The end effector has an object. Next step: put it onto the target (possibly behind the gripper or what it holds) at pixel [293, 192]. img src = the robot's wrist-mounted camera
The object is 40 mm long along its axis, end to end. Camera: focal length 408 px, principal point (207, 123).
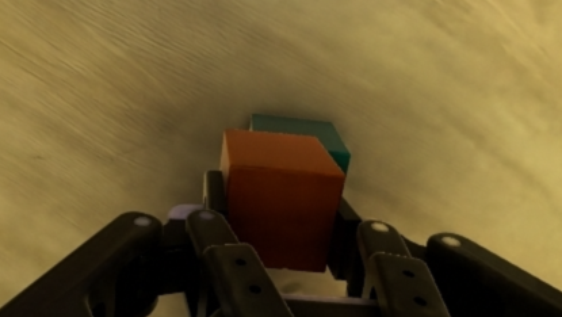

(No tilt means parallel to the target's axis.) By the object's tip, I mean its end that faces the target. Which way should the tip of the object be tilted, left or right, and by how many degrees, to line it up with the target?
Right, 5 degrees
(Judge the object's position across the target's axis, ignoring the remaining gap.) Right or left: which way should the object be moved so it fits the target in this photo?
right
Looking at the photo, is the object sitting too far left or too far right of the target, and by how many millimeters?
Too far left, 12.3 mm
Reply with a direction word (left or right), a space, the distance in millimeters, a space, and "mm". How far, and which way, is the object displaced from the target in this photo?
left 12.3 mm
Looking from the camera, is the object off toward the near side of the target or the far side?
Near side
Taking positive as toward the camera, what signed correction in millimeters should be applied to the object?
-28.3 mm
